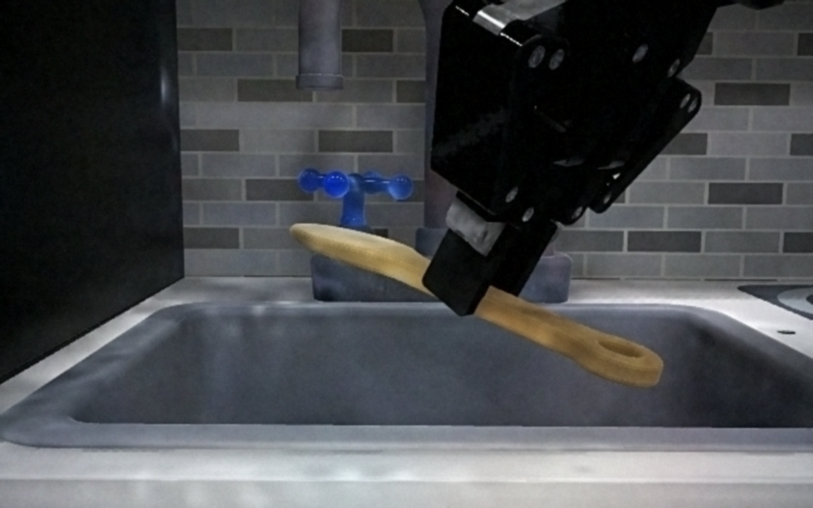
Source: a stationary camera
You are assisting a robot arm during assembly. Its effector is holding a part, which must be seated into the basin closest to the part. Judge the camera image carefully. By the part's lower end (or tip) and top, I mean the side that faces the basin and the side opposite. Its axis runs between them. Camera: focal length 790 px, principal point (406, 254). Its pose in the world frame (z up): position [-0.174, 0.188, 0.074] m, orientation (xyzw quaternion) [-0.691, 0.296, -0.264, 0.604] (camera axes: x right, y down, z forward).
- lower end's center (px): (448, 296)
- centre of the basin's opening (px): (451, 350)
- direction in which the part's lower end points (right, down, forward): [-0.24, 0.95, 0.21]
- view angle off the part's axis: 75.7°
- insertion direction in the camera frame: [-0.01, 0.99, 0.13]
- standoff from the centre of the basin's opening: 19.6 mm
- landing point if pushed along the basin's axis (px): (447, 349)
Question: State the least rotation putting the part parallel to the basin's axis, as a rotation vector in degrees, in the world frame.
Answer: [-13, -6, 0]
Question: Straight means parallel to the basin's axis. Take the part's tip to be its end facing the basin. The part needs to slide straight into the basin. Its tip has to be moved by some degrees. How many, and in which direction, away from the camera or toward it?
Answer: 4.2 degrees, toward the camera.
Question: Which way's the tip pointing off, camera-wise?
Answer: Away from the camera.
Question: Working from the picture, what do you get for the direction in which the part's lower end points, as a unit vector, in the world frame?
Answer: [-0.10, 0.23, -0.97]
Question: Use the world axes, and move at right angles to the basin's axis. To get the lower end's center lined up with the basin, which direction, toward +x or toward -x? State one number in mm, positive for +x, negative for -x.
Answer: -0.5
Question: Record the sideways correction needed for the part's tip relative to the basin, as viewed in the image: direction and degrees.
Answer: Right, 13.8°
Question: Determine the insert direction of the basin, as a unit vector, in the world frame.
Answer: [0.00, 0.00, -1.00]
